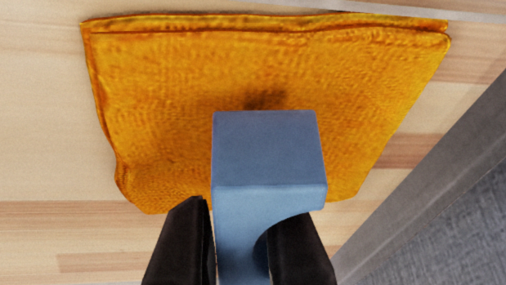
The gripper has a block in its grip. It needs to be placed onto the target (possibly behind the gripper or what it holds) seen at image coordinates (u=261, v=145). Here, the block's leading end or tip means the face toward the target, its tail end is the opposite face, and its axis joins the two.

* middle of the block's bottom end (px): (262, 175)
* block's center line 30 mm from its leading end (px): (267, 254)
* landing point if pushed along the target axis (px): (255, 132)
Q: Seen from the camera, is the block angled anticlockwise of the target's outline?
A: Yes
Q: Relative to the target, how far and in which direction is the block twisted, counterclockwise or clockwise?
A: It's twisted 4.0° counterclockwise.
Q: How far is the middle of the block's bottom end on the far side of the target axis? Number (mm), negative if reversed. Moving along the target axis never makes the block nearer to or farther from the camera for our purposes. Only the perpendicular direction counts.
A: -8.5
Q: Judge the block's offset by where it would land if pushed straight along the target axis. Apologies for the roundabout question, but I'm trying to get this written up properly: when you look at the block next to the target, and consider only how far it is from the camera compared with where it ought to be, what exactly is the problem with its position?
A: It's too close to the camera
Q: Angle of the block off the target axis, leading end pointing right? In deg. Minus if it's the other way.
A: 3.7
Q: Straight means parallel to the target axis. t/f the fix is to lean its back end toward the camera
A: false
